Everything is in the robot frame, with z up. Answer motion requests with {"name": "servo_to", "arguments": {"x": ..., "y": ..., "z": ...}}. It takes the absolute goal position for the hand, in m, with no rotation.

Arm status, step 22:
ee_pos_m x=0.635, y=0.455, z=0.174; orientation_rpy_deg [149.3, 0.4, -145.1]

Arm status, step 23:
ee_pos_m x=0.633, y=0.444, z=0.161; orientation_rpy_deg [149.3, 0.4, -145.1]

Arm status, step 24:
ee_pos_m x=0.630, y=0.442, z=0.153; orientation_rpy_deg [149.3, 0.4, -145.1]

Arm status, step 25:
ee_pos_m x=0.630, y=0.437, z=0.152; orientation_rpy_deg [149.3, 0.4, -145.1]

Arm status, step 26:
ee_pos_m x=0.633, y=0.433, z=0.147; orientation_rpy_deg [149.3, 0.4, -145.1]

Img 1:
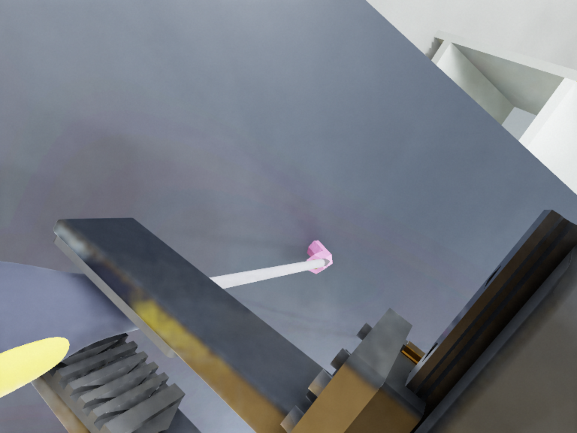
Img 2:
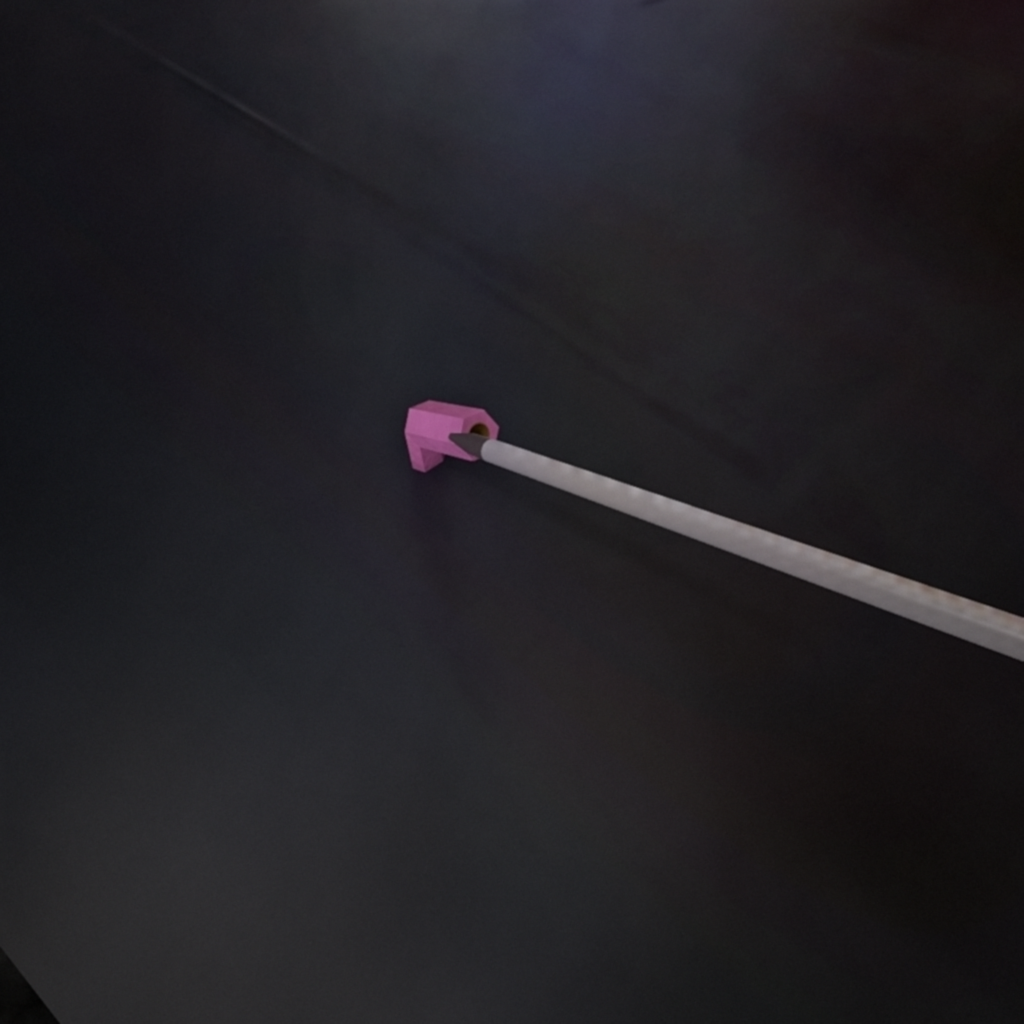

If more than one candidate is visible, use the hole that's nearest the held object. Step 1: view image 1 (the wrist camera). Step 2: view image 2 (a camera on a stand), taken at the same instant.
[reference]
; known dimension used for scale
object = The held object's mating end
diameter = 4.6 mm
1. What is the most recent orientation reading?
[149.3, 0.4, -145.1]
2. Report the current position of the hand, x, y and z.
x=0.633, y=0.433, z=0.147
